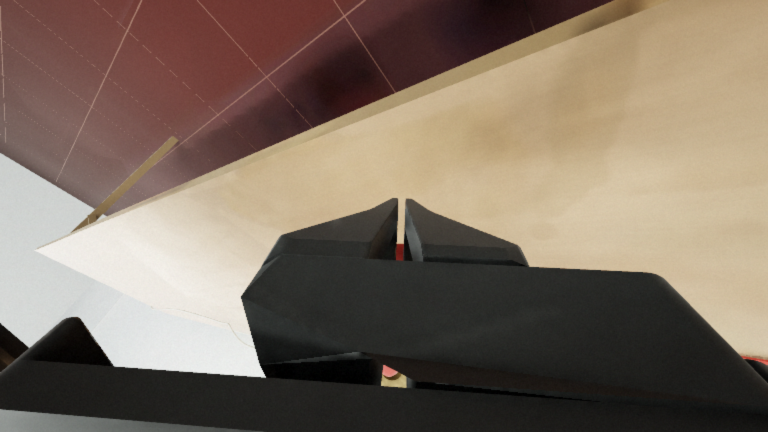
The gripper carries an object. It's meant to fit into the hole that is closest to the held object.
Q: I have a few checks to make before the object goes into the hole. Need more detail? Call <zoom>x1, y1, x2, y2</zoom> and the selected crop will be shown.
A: <zoom>350, 332, 450, 432</zoom>
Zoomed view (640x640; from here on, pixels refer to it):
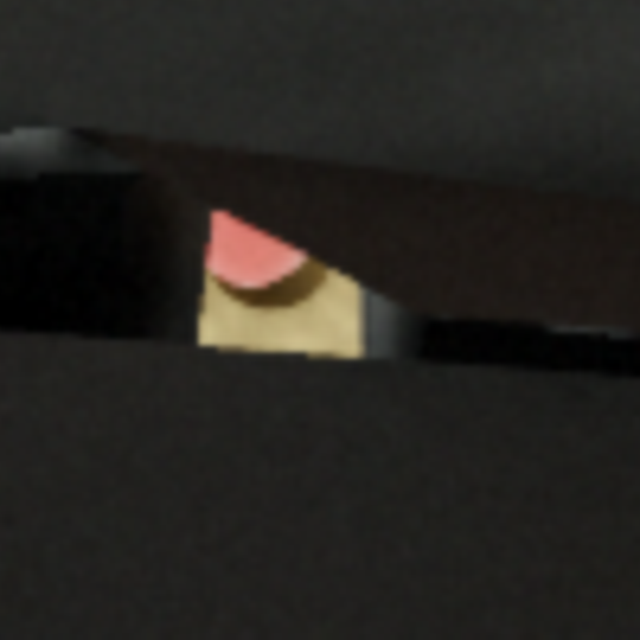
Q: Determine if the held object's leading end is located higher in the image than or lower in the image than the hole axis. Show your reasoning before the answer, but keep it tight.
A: Leading end at [250, 228], hole at [268, 230]
Gap along the axis ≈ 30.8 mm
Pushed straight in, it lands at [241, 275]
Its miss has a component of 45.1 px down in the image
Scale that way ≈ 10.06 px/mm
Offset = 45.1 / 10.06 = 4.5 mm
=> lower
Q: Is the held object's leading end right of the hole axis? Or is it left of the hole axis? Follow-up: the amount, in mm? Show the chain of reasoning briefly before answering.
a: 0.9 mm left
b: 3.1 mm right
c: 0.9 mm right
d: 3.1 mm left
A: Leading end at [250, 228], hole at [268, 230]
Gap along the axis ≈ 30.8 mm
Pushed straight in, it lands at [241, 275]
Its miss has a component of 28.1 px left
Scale that way ≈ 9.13 px/mm
Offset = 28.1 / 9.13 = 3.1 mm
=> d
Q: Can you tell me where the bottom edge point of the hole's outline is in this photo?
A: [269, 310]
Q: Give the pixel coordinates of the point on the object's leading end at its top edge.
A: [248, 167]
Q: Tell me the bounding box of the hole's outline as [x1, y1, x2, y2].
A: [197, 153, 340, 310]
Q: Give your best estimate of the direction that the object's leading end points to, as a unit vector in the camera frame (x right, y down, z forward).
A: [-0.04, 0.78, 0.62]
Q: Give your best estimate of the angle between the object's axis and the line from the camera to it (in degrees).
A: 26
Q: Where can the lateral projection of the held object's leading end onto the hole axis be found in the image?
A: [281, 178]
